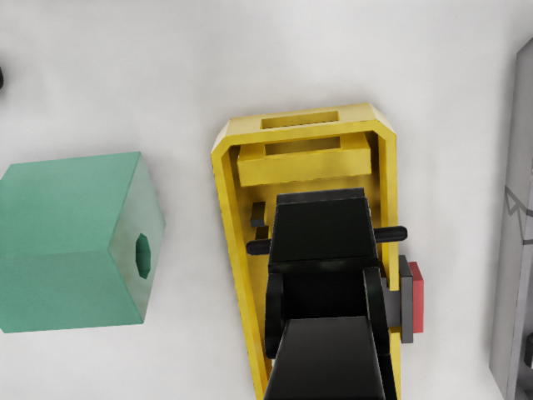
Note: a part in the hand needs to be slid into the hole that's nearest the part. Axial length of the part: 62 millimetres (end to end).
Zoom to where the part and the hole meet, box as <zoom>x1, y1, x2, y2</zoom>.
<zoom>110, 130, 340, 360</zoom>
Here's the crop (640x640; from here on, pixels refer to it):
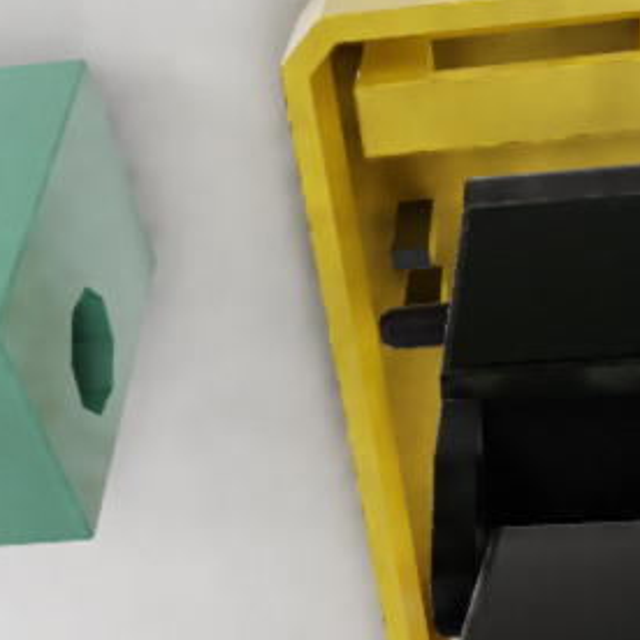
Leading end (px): (380, 330)
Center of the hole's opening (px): (93, 351)
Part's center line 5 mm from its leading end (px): (415, 326)
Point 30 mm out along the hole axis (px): (296, 334)
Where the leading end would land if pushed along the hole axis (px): (87, 353)

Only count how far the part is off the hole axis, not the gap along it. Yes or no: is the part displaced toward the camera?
Yes

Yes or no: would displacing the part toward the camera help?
No

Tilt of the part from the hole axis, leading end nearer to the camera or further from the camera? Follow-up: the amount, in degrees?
0°
